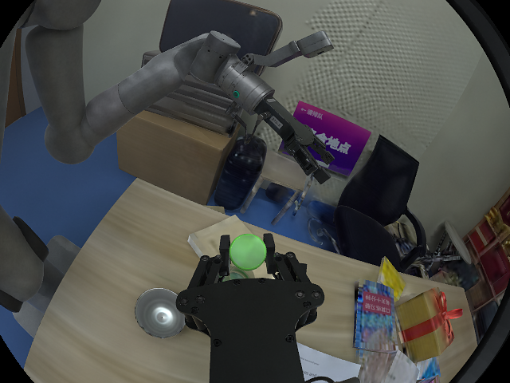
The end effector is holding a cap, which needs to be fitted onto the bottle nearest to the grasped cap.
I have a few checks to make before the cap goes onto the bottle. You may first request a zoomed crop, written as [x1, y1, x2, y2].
[190, 210, 290, 310]
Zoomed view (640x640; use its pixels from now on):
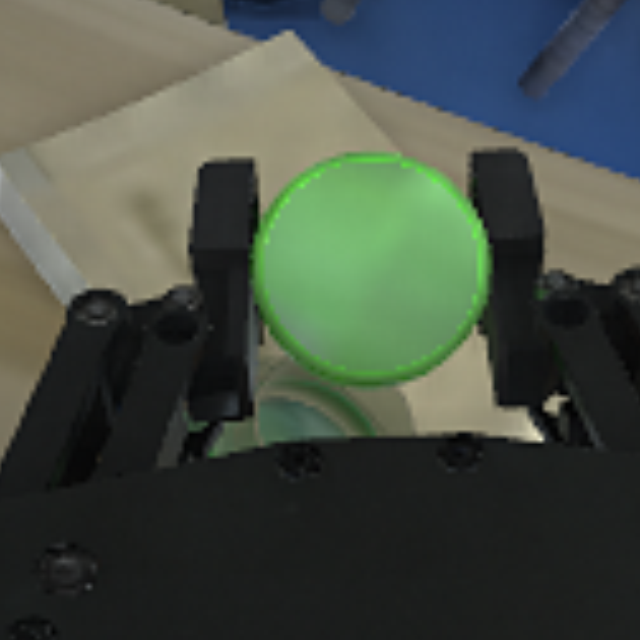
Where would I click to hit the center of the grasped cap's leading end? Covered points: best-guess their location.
(368, 279)
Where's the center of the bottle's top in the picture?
(332, 424)
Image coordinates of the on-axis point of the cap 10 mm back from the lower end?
(368, 270)
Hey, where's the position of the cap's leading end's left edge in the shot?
(258, 261)
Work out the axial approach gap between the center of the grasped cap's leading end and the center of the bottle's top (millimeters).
17.4
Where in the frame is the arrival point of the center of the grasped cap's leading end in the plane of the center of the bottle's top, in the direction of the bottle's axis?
(328, 332)
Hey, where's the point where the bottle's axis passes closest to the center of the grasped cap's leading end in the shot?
(374, 377)
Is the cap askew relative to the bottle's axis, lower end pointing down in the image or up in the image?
Up
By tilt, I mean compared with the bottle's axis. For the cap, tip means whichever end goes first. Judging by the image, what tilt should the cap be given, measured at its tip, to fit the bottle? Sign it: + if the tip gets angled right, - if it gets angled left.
-17°
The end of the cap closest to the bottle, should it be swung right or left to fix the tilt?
It should be swung left.
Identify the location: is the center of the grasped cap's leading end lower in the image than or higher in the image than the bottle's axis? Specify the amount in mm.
14.6 mm higher
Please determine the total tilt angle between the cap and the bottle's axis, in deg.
29
